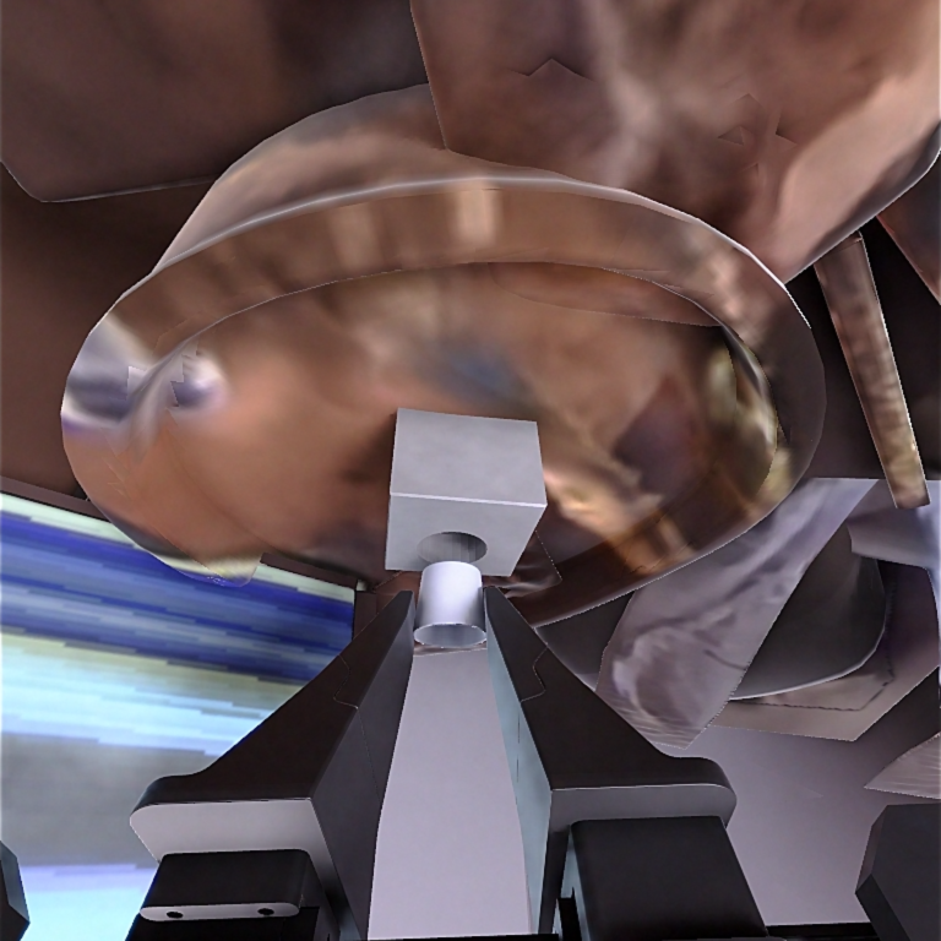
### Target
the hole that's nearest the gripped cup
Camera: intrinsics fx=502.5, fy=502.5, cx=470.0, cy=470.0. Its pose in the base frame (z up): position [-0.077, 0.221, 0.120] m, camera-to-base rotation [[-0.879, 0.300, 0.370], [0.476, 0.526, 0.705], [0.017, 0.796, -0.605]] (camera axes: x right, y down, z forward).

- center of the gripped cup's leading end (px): (451, 573)
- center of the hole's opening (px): (452, 549)
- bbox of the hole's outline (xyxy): [416, 531, 487, 565]
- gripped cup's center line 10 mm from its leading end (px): (450, 604)
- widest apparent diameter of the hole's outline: 71 px
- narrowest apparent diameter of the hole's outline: 34 px
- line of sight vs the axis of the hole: 61.7°
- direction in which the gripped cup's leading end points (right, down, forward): [0.00, -0.81, 0.59]
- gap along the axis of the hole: 6 mm
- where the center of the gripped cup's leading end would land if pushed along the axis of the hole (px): (451, 555)
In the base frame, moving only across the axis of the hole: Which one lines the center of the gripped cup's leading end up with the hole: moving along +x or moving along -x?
-x
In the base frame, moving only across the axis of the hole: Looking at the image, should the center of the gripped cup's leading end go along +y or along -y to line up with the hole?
-y
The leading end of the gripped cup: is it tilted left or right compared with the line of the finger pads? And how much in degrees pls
1.5° right
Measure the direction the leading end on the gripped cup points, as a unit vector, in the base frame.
[-0.02, -0.01, -1.00]
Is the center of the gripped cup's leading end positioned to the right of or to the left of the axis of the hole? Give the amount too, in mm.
0 mm
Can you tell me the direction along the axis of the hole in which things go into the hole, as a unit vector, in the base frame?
[0.00, 0.00, -1.00]
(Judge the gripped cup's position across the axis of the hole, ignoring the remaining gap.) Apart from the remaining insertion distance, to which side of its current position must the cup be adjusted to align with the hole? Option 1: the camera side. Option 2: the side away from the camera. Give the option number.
1
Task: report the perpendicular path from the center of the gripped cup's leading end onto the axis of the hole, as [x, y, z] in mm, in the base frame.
[-2.2, -3.5, 0.0]
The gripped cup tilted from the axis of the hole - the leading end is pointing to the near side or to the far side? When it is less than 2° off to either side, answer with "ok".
ok
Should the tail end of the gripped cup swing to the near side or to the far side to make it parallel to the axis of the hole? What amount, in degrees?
0.9° to the near side
